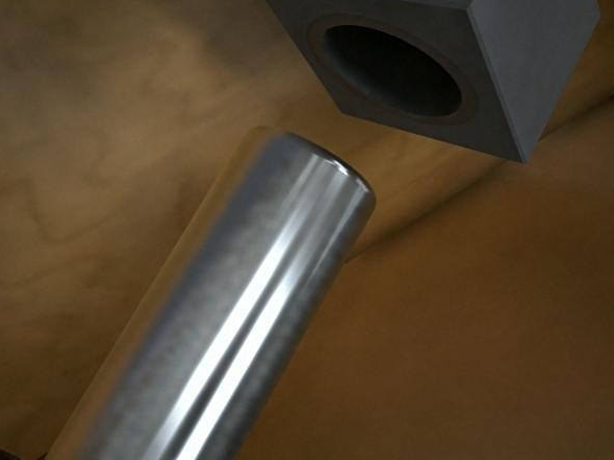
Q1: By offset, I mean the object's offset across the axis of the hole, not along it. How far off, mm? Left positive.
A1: 4 mm
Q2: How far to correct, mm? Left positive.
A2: -4 mm
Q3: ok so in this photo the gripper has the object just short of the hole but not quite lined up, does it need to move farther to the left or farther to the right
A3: farther to the right
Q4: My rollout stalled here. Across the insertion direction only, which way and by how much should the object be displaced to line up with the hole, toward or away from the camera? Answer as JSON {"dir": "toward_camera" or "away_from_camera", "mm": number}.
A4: {"dir": "toward_camera", "mm": 4}
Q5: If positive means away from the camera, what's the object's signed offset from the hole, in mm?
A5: +4 mm
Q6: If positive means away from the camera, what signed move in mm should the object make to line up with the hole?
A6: -4 mm
